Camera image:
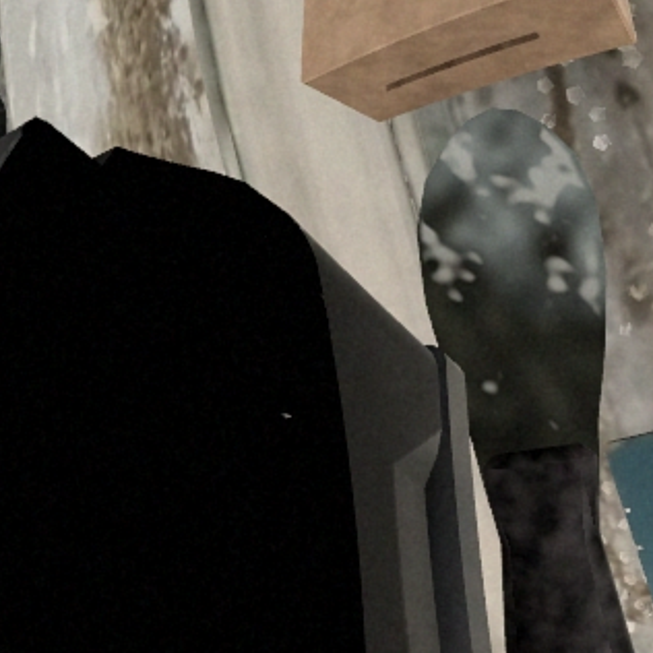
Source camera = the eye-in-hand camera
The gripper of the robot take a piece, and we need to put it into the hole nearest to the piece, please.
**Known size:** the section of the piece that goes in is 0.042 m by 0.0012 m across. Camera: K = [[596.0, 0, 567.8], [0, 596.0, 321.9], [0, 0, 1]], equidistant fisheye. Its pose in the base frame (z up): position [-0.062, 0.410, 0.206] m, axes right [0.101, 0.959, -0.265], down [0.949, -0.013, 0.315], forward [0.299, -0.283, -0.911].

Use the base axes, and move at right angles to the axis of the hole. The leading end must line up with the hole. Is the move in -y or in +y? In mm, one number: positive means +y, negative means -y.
-6

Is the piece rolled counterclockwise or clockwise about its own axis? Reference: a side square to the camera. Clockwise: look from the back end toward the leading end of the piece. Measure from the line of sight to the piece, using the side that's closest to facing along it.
Counterclockwise

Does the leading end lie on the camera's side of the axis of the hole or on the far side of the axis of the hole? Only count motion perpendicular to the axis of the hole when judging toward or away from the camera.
Far side

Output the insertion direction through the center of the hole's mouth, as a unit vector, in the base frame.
[-0.93, -0.14, -0.34]

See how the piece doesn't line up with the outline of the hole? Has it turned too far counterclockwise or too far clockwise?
clockwise

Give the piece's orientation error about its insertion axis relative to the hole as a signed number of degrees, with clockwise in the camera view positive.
15°

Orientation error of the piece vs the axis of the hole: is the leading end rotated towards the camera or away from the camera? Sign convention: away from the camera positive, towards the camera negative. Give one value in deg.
4

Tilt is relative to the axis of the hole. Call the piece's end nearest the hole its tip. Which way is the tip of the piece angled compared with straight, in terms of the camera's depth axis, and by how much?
Away from the camera, 4°

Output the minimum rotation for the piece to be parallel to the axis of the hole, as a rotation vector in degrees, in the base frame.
[0, 3, -1]

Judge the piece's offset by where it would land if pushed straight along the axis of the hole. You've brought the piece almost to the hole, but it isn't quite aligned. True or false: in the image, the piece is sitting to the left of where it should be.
False

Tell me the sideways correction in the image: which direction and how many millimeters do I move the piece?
Left, 8 mm

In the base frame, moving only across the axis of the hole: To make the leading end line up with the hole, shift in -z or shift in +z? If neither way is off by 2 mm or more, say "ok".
+z
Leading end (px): (492, 108)
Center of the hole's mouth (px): (455, 62)
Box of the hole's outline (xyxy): [378, 31, 541, 92]
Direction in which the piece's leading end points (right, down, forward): [-0.14, -0.98, 0.14]
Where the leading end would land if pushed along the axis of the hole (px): (487, 63)
